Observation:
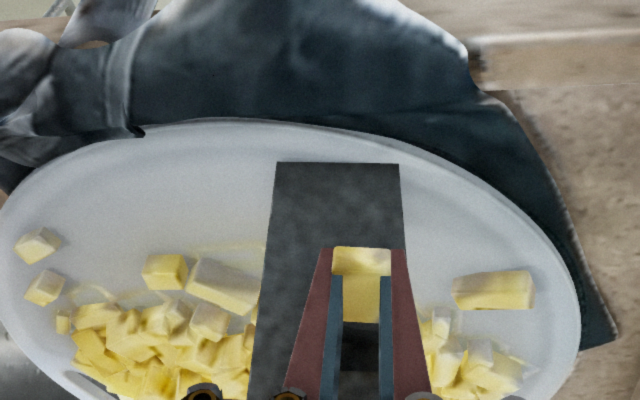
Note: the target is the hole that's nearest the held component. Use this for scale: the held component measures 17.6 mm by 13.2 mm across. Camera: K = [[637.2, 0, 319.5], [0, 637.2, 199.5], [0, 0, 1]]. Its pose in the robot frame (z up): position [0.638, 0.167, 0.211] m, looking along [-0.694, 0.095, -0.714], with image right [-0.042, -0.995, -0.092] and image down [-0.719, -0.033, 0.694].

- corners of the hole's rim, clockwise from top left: [322, 321], [391, 323], [394, 372], [320, 370]
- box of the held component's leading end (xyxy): [330, 294, 387, 325]
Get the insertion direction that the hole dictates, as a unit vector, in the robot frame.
[-1.00, 0.03, 0.00]
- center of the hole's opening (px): [357, 346]
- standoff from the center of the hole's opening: 6.3 mm
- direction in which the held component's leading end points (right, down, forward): [-0.01, 0.86, 0.51]
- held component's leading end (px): [359, 309]
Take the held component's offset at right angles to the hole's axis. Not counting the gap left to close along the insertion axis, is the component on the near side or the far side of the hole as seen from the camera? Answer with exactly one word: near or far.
far
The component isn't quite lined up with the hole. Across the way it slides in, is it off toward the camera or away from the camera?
away
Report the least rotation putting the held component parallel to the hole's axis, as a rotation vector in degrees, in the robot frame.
[0, -14, 0]
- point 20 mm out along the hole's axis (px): [359, 307]
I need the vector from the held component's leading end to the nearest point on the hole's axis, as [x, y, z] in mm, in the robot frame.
[0.0, 0.1, 9.3]
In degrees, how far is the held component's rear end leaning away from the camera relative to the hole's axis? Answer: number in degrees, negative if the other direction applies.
14
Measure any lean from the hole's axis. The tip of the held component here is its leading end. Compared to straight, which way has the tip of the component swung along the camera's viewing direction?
Toward the camera
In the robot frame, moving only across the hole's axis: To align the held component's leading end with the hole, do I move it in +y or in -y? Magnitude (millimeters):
+y, 0.1 mm
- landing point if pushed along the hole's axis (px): [358, 321]
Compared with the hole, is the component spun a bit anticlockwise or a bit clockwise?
clockwise
